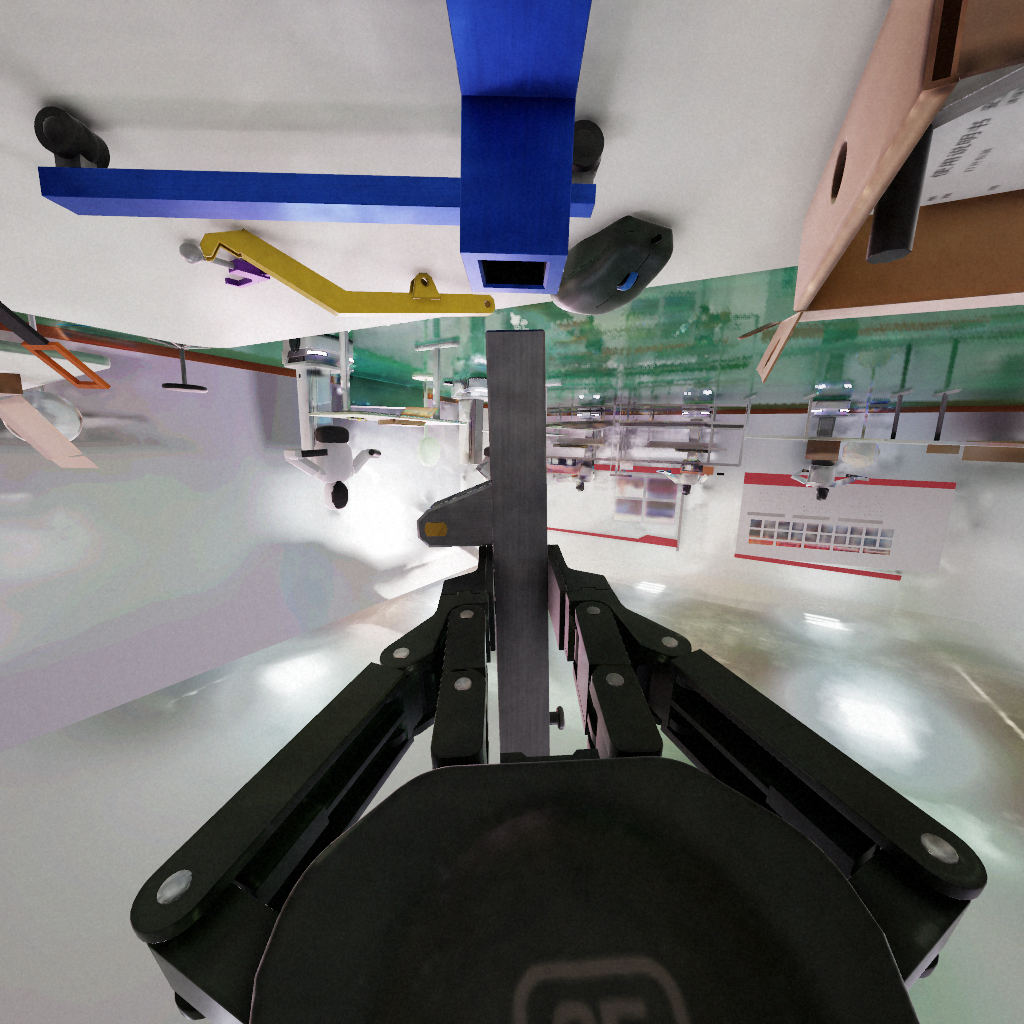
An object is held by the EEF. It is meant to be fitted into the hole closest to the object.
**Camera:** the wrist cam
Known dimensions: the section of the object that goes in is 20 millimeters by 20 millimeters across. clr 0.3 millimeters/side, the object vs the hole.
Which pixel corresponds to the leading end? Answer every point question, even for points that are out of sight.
[514, 336]

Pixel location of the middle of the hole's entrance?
[514, 275]

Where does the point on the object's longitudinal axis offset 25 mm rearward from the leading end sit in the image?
[515, 408]

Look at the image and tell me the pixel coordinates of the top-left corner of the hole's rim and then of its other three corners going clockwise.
[479, 260], [548, 262], [544, 288], [484, 286]

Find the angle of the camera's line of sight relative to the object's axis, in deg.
77

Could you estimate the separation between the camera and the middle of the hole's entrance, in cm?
15.7 cm

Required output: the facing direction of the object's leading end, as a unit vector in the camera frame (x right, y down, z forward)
[-0.03, -0.98, -0.17]

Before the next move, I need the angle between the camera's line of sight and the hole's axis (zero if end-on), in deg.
69

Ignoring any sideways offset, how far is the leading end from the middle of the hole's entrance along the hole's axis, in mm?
18 mm

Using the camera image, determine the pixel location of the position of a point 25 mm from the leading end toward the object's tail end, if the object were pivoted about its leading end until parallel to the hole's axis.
[511, 408]

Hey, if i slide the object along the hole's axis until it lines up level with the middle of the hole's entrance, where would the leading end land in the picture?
[515, 283]

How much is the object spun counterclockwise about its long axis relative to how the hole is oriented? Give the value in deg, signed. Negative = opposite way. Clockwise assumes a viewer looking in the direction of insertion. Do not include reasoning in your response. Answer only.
-3

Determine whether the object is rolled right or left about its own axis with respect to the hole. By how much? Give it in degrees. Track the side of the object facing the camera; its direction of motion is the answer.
3° right

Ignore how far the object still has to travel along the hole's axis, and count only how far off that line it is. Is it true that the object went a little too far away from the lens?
Yes

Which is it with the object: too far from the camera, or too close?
Too far from the camera, 7 mm.

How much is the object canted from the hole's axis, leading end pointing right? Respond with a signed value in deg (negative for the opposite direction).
-3

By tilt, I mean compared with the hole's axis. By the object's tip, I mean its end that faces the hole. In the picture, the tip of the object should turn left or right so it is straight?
right

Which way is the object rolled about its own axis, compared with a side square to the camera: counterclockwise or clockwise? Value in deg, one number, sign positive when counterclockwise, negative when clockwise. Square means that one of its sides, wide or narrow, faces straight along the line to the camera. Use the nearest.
-3
